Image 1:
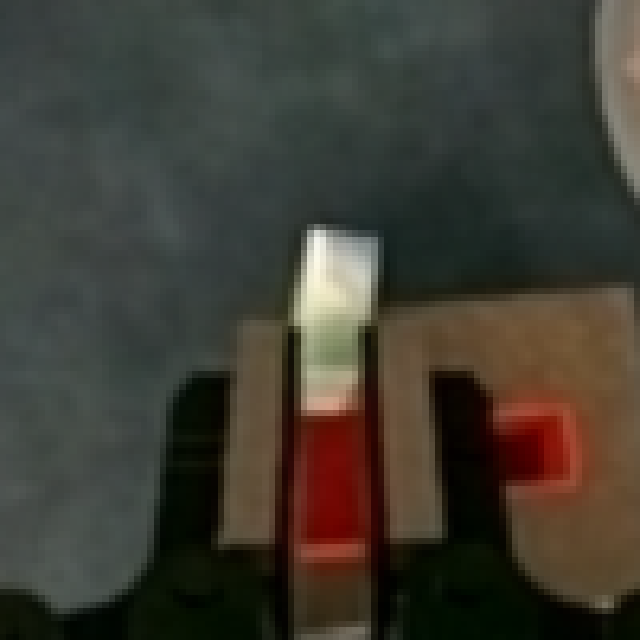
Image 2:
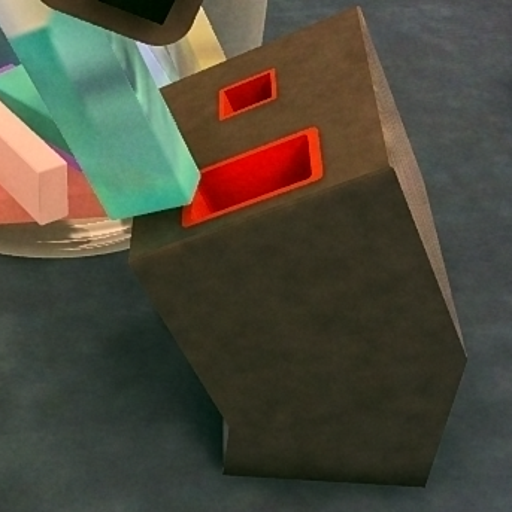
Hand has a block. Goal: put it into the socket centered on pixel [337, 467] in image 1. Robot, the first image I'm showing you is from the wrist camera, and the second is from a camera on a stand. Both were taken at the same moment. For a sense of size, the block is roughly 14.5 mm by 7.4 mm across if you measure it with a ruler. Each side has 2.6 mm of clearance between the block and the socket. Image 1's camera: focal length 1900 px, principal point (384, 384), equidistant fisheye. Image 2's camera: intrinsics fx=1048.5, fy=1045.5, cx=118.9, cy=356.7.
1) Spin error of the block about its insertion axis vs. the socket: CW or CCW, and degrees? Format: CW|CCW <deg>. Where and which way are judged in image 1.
CW 12.2
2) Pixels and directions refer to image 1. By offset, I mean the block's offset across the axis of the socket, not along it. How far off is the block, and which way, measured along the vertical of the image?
14.5 mm toward the top
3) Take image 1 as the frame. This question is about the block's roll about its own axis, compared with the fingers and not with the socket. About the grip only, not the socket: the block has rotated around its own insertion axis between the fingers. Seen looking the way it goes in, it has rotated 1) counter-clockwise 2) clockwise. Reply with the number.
2
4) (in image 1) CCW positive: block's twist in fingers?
-7.0°
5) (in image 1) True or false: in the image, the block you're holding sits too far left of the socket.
True
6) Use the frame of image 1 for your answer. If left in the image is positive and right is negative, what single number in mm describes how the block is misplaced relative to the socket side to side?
+2.9 mm
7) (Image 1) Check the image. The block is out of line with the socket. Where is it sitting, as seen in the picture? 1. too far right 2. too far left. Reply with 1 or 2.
2
